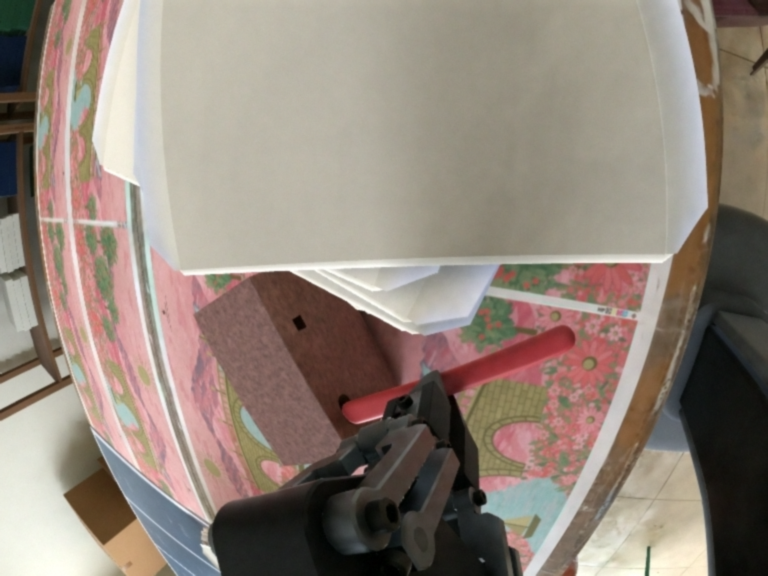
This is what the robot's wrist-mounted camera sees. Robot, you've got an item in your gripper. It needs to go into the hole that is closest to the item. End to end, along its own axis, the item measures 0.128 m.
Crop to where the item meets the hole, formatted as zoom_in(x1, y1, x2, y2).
zoom_in(290, 370, 390, 470)
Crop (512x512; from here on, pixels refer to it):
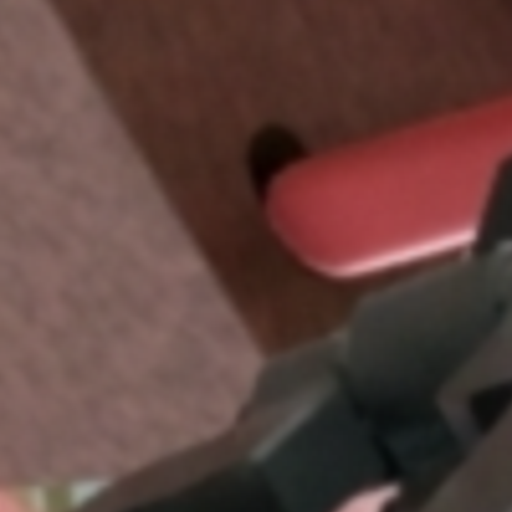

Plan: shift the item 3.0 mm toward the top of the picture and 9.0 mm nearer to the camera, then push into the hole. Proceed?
Not yet. That move goes the wrong way. Swing the item's back end 2.6° toward the bottom of the picture and 5.3° further from the camera, pivoting on its leading end. Shift the item 3.0 mm toward the top of the picture and 9.0 mm further from the camera. Then guide it straight in.
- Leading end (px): (283, 231)
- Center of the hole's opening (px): (298, 201)
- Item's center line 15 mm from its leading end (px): (381, 202)
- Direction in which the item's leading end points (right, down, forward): [-0.75, 0.42, 0.51]
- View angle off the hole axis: 51.5°
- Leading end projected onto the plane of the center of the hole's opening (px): (255, 236)
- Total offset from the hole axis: 9.5 mm
